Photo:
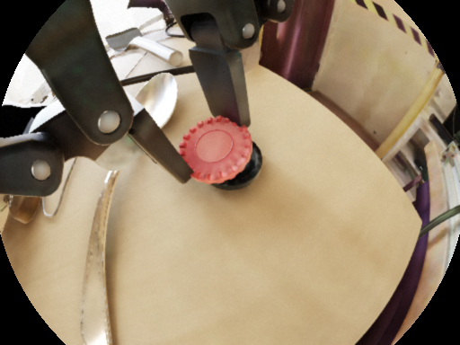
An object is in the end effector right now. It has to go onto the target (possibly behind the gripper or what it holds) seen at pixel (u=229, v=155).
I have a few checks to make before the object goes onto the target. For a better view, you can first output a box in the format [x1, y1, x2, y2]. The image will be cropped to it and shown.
[120, 70, 310, 260]
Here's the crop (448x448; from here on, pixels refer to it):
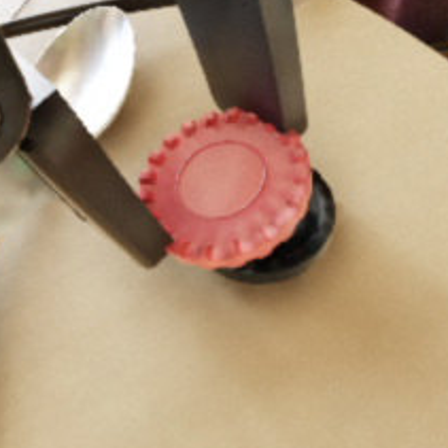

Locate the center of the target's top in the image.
(259, 202)

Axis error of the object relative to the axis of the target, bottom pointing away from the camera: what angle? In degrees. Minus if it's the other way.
7

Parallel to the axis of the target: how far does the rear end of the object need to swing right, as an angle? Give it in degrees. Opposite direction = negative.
11

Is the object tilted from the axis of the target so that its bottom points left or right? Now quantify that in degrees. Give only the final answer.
Right, 11°

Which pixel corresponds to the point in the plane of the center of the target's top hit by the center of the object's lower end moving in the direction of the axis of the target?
(228, 213)

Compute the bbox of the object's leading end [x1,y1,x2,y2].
[147, 124, 312, 270]

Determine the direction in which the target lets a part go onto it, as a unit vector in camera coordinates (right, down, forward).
[0.00, 0.52, 0.85]

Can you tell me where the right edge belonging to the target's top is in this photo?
(335, 199)

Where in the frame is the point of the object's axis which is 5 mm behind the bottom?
(218, 174)

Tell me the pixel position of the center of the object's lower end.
(225, 189)

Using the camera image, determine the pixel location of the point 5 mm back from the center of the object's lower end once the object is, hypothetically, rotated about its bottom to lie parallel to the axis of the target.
(223, 171)

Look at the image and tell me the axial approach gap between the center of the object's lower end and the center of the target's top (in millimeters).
7.5 mm

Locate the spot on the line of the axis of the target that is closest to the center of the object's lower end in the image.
(259, 178)

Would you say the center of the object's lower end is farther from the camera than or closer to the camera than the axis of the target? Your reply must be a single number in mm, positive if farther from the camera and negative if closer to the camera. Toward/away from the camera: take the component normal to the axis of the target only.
-2.2

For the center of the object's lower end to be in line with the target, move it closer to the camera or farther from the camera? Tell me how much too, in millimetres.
Farther, 2.2 mm

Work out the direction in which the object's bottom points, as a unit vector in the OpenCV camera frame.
[0.18, 0.41, 0.90]

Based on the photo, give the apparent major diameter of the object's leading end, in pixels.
170 px

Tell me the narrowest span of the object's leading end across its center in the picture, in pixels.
139 px
